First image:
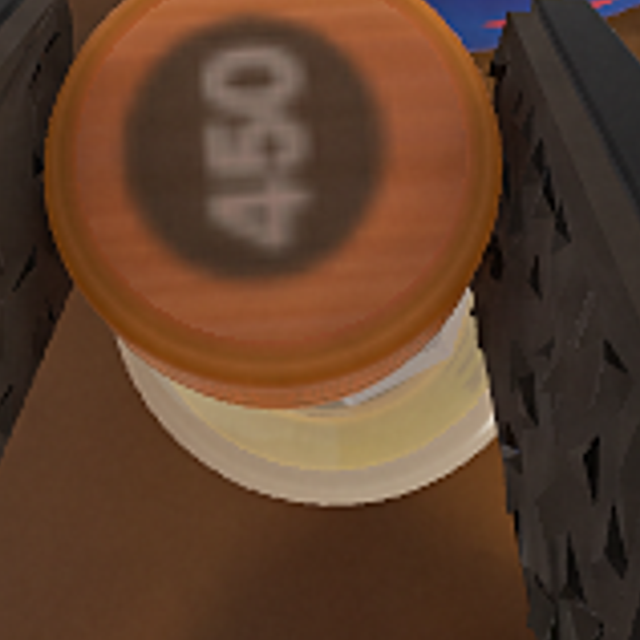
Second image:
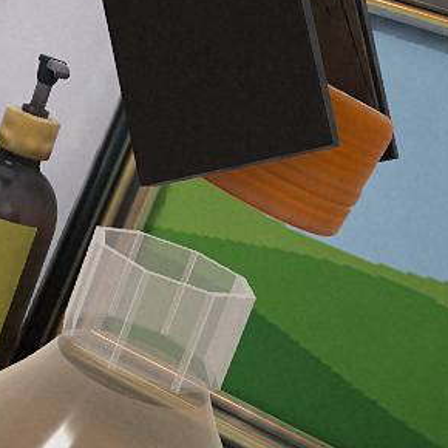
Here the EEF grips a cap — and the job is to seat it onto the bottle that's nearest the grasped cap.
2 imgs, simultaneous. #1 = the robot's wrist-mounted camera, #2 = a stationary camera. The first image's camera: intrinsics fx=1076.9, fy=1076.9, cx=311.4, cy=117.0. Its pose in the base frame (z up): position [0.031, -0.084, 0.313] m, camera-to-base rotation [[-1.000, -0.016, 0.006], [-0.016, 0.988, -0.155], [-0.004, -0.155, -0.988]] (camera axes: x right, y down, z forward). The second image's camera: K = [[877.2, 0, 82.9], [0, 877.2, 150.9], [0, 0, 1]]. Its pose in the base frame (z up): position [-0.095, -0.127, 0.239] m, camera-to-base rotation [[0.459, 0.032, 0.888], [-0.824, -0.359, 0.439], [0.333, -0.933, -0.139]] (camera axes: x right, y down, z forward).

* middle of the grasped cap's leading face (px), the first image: (280, 209)
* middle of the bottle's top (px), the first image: (342, 261)
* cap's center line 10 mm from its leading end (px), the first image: (276, 178)
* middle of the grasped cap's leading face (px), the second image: (241, 181)
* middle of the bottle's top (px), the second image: (173, 260)
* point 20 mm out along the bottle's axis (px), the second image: (220, 136)
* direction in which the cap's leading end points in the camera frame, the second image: [-0.46, 0.86, 0.21]
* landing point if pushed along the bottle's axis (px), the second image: (207, 268)
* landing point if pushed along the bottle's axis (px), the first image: (285, 220)
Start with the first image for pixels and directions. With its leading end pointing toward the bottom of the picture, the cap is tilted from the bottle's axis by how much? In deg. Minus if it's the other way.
9
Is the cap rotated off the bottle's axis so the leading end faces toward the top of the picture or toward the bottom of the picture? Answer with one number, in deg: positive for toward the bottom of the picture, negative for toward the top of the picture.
9
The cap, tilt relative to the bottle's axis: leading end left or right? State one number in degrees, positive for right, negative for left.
0
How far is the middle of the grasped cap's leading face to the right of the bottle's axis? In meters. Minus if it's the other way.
-0.005
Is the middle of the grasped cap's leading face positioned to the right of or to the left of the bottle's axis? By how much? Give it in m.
left, 0.005 m
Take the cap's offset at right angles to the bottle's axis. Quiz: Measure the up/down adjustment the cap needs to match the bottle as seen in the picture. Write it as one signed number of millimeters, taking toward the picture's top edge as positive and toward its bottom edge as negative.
-4 mm
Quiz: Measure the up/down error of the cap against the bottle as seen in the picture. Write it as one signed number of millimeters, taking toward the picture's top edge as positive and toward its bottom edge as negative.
+4 mm
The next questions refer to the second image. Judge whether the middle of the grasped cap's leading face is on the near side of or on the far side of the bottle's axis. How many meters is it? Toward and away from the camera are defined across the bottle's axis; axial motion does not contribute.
far side, 0.004 m
